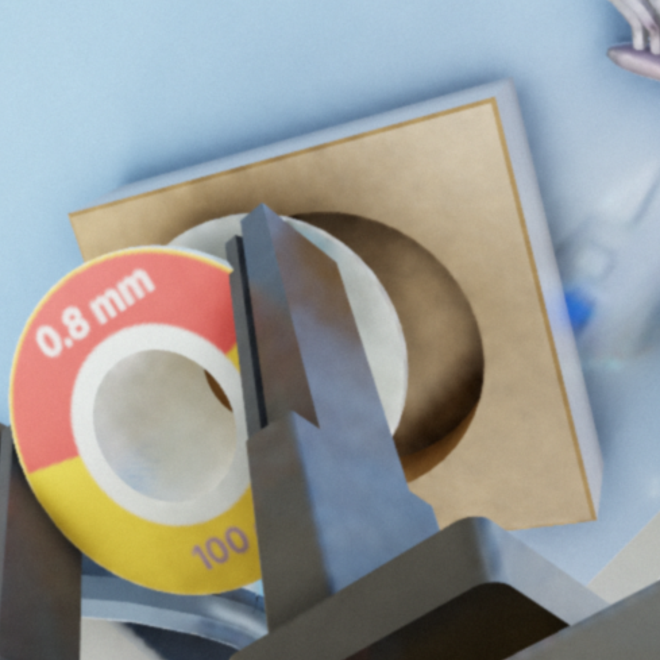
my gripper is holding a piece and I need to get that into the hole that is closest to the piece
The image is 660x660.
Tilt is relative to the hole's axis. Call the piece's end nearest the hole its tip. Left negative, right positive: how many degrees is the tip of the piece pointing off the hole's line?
3°
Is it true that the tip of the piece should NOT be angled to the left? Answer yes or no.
no
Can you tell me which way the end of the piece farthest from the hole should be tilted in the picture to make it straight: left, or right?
Right
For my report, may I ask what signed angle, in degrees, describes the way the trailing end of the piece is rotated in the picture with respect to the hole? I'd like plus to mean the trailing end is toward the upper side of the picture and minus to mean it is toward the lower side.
+6°
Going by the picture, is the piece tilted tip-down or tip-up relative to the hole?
tip-down
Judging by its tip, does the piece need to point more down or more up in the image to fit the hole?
up
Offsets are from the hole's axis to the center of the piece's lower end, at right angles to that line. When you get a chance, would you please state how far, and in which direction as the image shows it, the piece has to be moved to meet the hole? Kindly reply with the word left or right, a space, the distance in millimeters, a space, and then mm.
right 10.5 mm
